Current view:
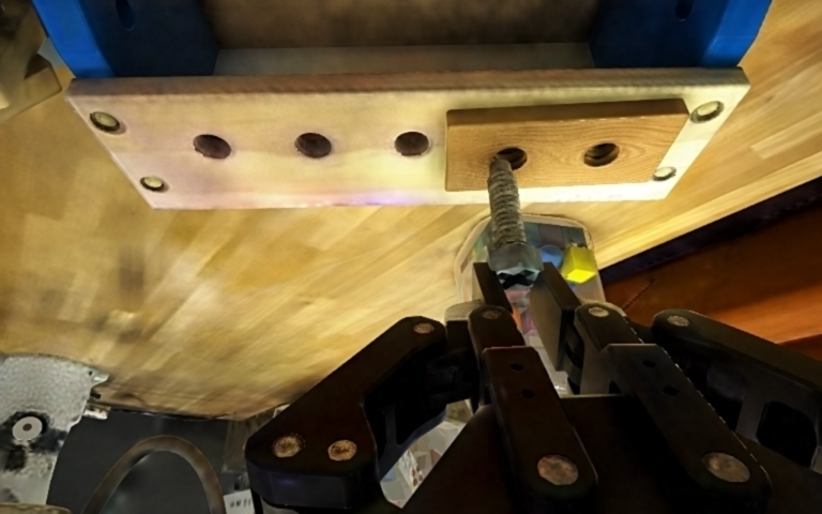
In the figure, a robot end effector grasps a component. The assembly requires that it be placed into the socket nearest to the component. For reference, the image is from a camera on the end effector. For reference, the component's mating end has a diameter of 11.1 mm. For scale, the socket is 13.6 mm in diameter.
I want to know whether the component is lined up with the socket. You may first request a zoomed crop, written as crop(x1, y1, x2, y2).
crop(410, 90, 560, 240)
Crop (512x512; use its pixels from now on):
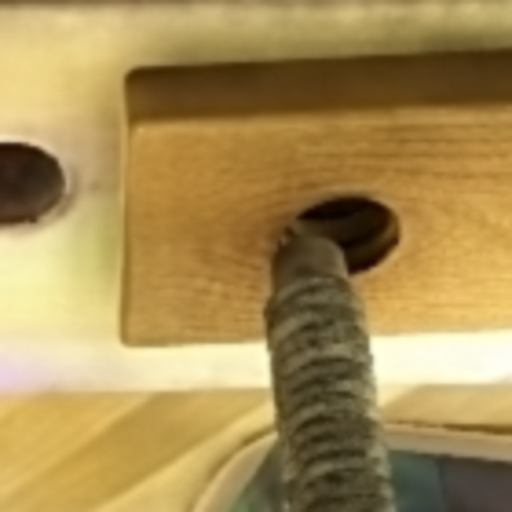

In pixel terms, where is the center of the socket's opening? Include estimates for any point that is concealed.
(340, 239)

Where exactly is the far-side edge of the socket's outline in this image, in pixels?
(345, 275)

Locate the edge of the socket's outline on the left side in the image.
(281, 251)

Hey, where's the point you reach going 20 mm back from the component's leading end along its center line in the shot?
(325, 398)

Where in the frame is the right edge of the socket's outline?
(399, 227)

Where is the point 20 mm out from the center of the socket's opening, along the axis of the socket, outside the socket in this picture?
(363, 379)

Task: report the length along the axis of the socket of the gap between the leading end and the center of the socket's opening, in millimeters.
2

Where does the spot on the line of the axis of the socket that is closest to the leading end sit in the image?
(342, 252)

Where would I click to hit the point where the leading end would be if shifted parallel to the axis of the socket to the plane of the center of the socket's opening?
(304, 244)

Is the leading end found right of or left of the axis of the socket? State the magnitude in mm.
4 mm left

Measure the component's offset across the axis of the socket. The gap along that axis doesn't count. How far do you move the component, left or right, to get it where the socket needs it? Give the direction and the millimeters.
4 mm right

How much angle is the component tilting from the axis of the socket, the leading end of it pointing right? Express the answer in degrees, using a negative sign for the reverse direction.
1
